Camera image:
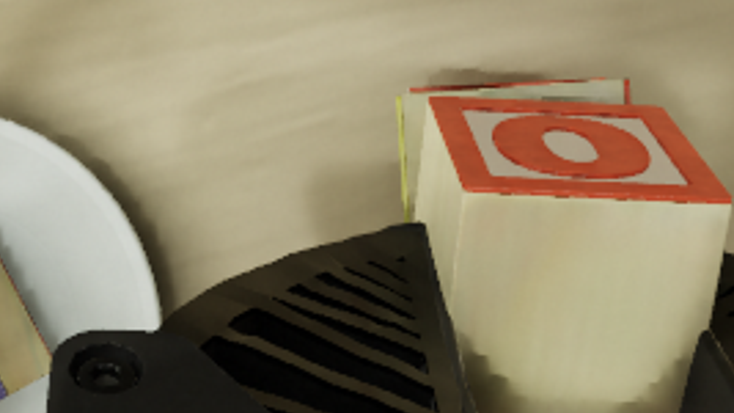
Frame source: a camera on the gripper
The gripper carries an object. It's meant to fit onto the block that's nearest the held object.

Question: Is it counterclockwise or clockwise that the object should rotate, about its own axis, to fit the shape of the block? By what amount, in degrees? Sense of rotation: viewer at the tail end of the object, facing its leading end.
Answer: 9 deg counterclockwise

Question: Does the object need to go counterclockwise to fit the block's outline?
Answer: Yes

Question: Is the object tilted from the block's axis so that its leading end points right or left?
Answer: Left

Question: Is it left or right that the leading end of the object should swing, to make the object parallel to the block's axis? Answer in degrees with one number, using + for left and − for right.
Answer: -10

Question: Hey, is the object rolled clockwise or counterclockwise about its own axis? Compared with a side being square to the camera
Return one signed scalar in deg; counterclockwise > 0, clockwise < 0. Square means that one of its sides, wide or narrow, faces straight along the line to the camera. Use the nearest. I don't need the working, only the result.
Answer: -30

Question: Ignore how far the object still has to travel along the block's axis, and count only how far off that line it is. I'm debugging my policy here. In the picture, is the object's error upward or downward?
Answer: Downward

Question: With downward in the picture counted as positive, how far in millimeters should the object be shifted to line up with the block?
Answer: -1.7 mm

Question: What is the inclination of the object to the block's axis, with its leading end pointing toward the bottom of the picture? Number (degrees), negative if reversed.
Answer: -21
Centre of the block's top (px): (519, 195)
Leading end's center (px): (529, 211)
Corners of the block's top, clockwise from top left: (398, 96), (628, 78), (643, 298), (412, 309)
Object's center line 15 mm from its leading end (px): (553, 263)
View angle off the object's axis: 26 deg
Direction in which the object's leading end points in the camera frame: [0.03, -0.38, 0.92]
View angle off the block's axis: 2 deg

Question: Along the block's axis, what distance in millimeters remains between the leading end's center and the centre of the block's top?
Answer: Hard to tell from nearly end-on: about 0 to 17 mm. A look from the side would help.
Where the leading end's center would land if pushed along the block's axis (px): (528, 208)
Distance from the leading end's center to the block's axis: 2.0 mm
